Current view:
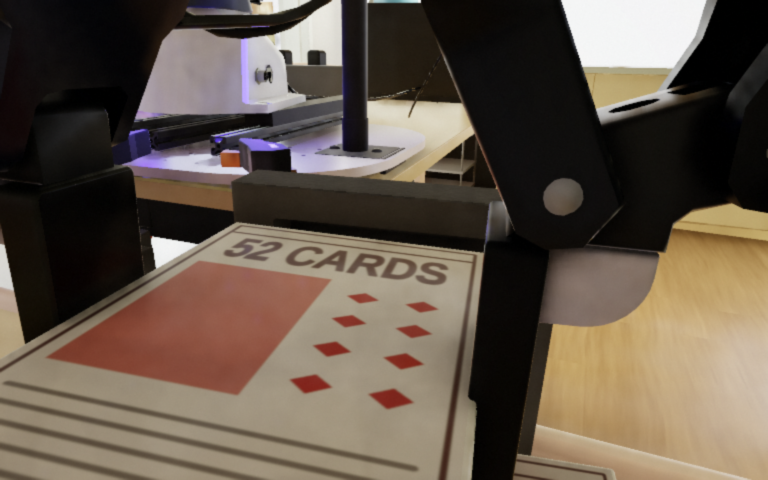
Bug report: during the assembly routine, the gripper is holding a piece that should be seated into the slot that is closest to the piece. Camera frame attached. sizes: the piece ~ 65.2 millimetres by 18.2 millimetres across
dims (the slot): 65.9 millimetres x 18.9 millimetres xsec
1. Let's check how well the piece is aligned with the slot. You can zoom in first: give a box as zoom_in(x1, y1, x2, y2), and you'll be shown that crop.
zoom_in(80, 50, 510, 480)
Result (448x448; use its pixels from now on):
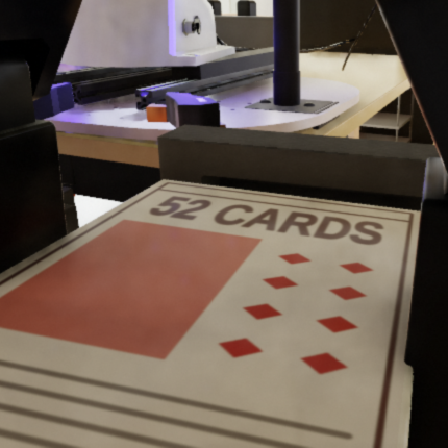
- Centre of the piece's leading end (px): [286, 228]
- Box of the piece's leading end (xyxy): [162, 178, 426, 282]
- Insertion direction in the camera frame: [0.21, -0.33, 0.92]
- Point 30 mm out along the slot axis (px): [282, 265]
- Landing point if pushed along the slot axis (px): [306, 199]
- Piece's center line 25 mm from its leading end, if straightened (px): [253, 277]
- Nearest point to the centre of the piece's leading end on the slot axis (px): [291, 248]
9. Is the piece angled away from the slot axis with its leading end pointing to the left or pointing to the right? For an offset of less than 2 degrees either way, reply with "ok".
ok
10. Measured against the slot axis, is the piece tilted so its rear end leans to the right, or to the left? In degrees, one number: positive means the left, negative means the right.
0
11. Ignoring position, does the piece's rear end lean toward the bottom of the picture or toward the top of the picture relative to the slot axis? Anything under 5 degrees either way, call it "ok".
ok
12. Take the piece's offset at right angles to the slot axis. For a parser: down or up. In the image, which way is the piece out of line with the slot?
up
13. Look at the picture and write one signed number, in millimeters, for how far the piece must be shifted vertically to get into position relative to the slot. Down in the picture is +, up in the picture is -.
+5.3 mm
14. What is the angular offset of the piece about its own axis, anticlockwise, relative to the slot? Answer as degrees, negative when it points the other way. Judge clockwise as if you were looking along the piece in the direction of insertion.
-1
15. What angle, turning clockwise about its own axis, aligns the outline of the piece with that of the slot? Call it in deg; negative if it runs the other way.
-1
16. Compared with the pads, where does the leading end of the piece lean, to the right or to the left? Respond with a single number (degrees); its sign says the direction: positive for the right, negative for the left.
0
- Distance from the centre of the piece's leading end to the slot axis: 5.4 mm
